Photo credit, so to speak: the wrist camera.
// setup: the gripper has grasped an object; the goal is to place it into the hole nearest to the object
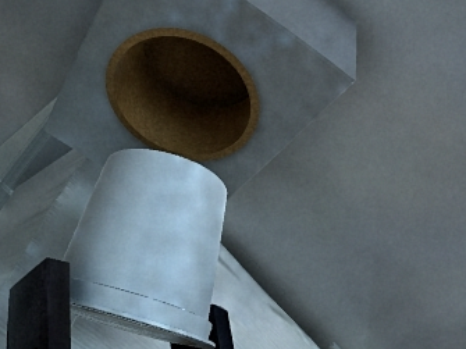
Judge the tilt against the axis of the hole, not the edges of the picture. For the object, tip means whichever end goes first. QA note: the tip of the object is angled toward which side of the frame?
Left

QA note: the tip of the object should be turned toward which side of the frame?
Right

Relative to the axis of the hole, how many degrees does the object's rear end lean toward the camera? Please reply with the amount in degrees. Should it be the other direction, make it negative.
-20

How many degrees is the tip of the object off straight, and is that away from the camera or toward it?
20°, toward the camera

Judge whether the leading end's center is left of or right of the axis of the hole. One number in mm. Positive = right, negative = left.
6.9

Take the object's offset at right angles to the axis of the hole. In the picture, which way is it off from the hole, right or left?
right

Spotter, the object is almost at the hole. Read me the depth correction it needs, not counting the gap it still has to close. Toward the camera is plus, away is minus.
+13.9 mm

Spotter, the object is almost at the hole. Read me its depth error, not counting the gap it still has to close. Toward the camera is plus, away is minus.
-13.9 mm
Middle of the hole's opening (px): [179, 99]
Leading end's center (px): [166, 177]
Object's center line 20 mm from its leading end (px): [148, 241]
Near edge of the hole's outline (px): [205, 45]
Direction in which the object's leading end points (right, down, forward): [0.27, -0.91, 0.32]
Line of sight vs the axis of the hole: 39 degrees
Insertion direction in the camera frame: [0.34, -0.70, 0.63]
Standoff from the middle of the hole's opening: 17.9 mm
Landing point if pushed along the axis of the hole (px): [184, 139]
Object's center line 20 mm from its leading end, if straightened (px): [143, 227]
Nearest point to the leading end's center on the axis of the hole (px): [160, 136]
